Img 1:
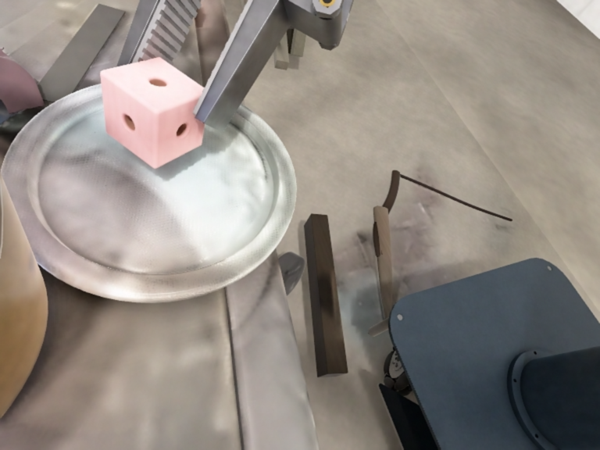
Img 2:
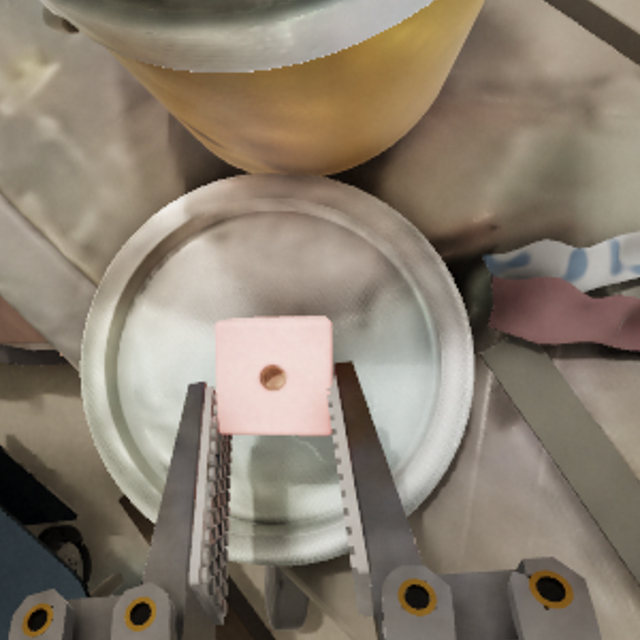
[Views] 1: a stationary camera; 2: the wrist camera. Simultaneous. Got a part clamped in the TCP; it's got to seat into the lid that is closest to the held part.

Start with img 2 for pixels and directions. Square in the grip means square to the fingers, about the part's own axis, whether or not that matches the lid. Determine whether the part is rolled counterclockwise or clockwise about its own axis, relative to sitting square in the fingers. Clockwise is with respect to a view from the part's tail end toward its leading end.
Clockwise
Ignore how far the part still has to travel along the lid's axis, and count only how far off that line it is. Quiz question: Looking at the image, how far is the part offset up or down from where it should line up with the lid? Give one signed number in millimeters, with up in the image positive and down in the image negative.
-1.1 mm
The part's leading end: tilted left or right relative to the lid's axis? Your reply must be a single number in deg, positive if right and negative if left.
-2
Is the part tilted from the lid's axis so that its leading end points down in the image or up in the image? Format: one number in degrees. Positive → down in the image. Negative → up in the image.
-10
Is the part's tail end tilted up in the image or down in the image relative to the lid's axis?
Down
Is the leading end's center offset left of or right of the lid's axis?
Right
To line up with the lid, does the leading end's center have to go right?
No
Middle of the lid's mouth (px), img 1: (167, 166)
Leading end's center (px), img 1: (156, 139)
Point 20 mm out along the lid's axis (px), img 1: (164, 137)
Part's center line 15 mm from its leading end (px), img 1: (157, 112)
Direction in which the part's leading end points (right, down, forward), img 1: [-0.33, 0.62, 0.71]
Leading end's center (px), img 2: (279, 364)
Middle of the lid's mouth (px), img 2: (262, 363)
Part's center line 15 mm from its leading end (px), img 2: (276, 371)
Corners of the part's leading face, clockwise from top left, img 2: (231, 317), (328, 315), (328, 412), (233, 411)
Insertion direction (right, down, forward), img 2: [0.19, 0.07, 0.98]
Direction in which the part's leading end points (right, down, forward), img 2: [0.16, -0.10, 0.98]
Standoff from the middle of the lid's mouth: 12.6 mm
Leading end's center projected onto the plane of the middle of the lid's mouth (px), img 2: (283, 366)
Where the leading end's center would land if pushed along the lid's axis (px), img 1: (158, 157)
